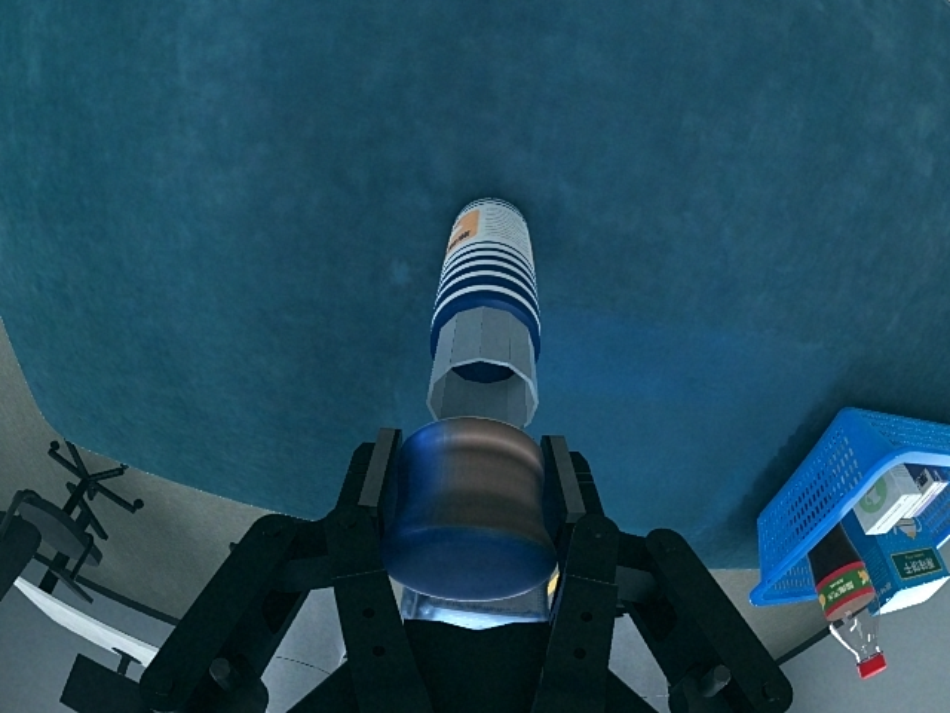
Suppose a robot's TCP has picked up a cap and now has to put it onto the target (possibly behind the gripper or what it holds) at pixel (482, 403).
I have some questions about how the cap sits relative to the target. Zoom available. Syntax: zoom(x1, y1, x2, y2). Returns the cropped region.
zoom(240, 250, 640, 650)
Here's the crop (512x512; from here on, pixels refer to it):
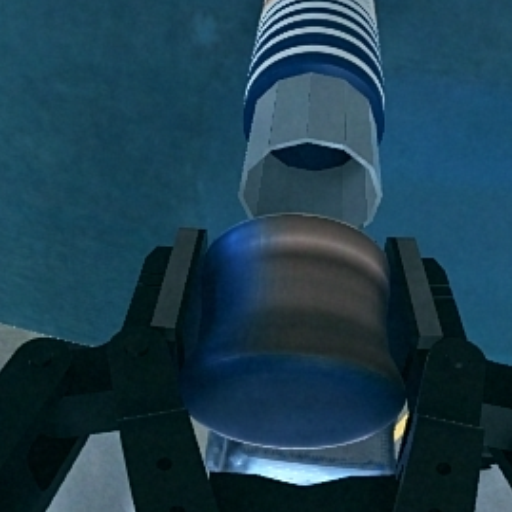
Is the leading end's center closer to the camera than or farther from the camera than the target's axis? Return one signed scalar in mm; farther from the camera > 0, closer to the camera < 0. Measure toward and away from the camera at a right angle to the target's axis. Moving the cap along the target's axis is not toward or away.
2.6
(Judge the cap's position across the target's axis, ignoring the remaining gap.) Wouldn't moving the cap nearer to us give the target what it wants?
Yes
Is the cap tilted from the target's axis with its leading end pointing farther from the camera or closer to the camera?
Closer
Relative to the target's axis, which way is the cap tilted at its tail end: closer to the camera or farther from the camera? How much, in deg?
Farther, 4°
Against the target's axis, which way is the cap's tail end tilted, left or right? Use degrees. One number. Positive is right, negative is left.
1
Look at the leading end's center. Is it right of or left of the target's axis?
Left
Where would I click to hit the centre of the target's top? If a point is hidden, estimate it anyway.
(309, 196)
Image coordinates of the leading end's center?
(296, 275)
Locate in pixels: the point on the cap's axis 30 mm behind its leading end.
(291, 381)
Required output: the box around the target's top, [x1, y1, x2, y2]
[238, 138, 381, 246]
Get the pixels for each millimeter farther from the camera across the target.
2.7
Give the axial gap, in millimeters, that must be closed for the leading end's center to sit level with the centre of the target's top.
27.7 mm
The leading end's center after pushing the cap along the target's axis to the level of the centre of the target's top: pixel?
(301, 202)
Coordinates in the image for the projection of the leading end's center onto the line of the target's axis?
(306, 269)
